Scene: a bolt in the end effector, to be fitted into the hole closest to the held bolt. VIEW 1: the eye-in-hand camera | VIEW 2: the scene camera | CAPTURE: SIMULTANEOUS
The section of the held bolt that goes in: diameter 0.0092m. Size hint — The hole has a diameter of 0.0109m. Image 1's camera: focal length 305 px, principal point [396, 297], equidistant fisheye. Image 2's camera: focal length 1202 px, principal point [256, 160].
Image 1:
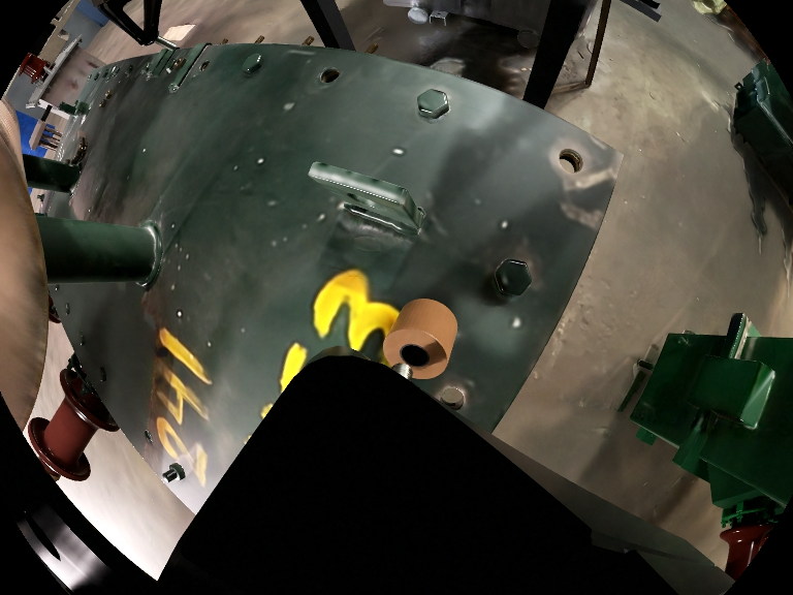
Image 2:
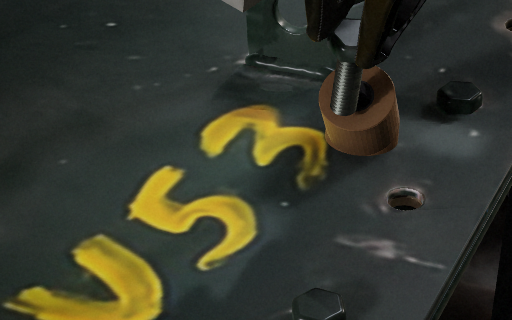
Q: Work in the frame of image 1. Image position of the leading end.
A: [401, 372]

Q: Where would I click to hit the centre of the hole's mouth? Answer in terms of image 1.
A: [414, 355]

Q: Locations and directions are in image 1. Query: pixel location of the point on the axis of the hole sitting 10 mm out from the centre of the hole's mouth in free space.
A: [406, 373]

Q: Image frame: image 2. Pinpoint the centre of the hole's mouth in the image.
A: [356, 95]

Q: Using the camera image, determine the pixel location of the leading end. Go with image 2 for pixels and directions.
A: [343, 107]

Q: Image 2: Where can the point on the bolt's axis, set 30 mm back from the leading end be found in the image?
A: [353, 45]

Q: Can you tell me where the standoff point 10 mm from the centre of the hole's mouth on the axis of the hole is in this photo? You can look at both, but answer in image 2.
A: [353, 82]

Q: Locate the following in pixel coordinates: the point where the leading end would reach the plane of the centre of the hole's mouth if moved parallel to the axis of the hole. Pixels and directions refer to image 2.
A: [344, 113]

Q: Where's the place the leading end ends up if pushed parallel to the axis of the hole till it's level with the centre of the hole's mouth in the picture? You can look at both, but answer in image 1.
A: [404, 365]

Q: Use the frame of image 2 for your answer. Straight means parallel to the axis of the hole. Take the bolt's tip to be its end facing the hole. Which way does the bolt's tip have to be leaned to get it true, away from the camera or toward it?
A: Away

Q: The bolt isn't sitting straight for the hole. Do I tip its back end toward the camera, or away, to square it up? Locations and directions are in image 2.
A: Toward

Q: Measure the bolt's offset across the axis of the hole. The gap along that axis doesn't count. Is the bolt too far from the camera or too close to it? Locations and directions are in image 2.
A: Too close to the camera, by 6 mm.

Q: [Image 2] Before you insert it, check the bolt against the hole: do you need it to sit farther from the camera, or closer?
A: Farther

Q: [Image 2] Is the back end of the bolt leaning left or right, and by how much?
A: Right, 16°

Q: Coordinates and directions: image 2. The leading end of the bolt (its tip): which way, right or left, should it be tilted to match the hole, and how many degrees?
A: Right, 16°

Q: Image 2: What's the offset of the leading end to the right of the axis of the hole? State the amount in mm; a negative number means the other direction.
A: -6

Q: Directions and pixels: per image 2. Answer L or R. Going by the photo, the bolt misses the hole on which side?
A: L
